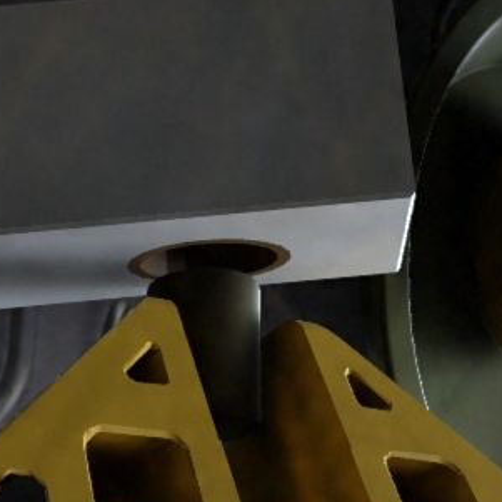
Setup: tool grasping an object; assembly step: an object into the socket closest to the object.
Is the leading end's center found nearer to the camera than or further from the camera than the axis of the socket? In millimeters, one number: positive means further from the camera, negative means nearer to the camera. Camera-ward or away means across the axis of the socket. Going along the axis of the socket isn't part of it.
5
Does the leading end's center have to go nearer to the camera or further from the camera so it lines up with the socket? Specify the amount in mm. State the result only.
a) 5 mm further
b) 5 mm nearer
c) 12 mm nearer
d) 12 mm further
b
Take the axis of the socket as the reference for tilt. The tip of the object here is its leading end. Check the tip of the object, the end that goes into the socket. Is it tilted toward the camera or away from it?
Away from it
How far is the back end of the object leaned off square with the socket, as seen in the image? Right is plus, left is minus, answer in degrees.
-1.6°
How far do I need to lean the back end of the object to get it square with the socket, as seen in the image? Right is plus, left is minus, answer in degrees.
1.6°
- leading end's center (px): [203, 287]
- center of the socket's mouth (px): [209, 262]
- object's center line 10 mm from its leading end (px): [205, 365]
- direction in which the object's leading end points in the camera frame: [-0.07, -0.90, 0.44]
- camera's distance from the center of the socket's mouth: 13.8 cm
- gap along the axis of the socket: 2 mm
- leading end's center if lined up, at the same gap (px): [210, 276]
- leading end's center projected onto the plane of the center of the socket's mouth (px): [202, 273]
